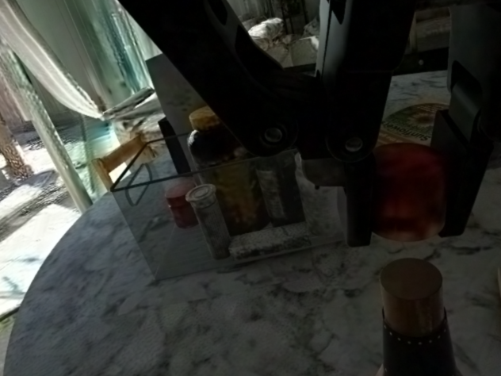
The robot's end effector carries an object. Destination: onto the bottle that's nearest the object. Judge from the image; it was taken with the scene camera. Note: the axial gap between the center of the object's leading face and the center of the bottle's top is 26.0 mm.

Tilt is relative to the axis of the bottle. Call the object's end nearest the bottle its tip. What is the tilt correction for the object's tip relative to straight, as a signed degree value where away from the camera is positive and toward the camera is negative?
-2°
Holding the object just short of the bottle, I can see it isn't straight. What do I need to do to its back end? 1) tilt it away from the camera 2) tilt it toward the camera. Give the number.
1
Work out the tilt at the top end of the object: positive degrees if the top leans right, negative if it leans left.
+6°
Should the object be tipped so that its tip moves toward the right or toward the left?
Its tip should move toward the right.
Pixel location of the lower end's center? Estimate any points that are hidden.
(402, 216)
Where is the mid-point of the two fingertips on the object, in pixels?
(397, 222)
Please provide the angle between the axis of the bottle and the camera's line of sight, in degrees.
47°
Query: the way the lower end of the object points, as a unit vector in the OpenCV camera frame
[0.12, 0.87, 0.49]
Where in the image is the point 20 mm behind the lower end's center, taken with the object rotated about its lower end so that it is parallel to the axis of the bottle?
(396, 161)
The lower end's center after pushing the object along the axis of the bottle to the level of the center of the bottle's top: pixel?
(408, 277)
